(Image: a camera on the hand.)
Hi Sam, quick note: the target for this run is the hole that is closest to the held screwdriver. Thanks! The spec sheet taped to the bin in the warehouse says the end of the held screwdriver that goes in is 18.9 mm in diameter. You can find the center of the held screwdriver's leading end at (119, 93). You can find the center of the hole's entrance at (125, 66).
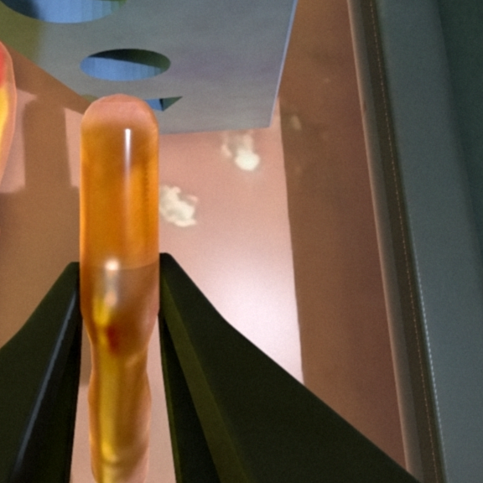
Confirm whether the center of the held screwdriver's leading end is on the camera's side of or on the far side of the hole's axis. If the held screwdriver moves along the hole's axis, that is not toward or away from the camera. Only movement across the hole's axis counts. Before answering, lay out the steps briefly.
Leading end at (119, 93), hole at (125, 66)
Gap along the axis ≈ 7.7 mm
Pushed straight in, it lands at (118, 63)
Its miss has a component of 3.4 px towards the camera
Scale that way ≈ 1.45 px/mm
Offset = 3.4 / 1.45 = 2.3 mm
Final answer: Camera's side
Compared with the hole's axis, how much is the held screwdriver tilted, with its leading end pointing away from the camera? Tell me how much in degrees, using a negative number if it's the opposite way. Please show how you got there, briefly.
If it were straight, the held screwdriver would be seen about 73° from end-on
It's seen about 89° from end-on
Its rear end leans 89 - 73 = 16° away from the camera, so its leading end points towards the camera
Final answer: -16
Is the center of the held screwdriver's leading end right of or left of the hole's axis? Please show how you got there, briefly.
Leading end at (119, 93), hole at (125, 66)
Gap along the axis ≈ 7.7 mm
Pushed straight in, it lands at (118, 63)
Its miss has a component of 6.1 px left
Scale that way ≈ 4.08 px/mm
Offset = 6.1 / 4.08 = 1.5 mm
Final answer: Left
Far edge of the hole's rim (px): (124, 80)
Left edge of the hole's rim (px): (79, 67)
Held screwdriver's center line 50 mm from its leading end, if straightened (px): (122, 316)
